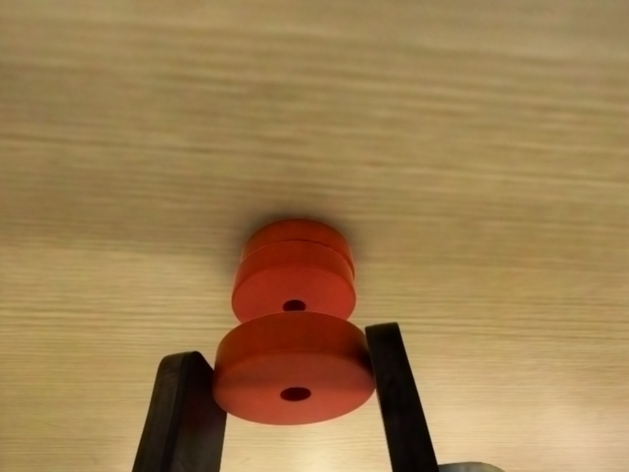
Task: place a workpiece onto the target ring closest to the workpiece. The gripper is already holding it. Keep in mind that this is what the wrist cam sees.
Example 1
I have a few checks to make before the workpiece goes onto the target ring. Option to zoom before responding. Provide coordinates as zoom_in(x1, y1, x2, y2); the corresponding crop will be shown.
zoom_in(180, 190, 450, 460)
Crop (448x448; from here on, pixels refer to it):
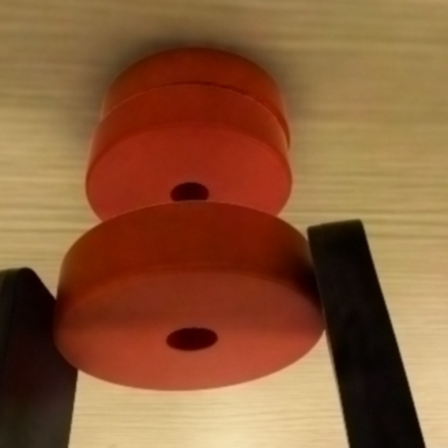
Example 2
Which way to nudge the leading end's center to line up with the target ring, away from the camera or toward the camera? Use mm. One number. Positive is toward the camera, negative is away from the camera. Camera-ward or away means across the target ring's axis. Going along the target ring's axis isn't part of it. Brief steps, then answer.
Leading end at (189, 272), target ring at (190, 194)
Gap along the axis ≈ 20.6 mm
Pushed straight on, it lands at (187, 161)
Its miss has a component of 33.7 px toward the camera
Scale that way ≈ 3.62 px/mm
Offset = 33.7 / 3.62 = 9.3 mm
Answer: -9.3
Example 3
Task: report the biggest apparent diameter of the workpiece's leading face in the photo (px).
255
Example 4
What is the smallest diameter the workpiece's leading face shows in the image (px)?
132
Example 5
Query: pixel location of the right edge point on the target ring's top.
(293, 191)
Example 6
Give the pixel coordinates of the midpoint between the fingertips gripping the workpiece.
(181, 270)
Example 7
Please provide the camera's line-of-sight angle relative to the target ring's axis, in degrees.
54
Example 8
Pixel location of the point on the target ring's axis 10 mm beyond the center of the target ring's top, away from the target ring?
(190, 244)
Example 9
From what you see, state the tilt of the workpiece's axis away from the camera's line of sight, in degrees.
60
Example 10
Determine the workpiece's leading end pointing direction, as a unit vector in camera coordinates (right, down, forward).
[-0.06, -0.69, 0.72]
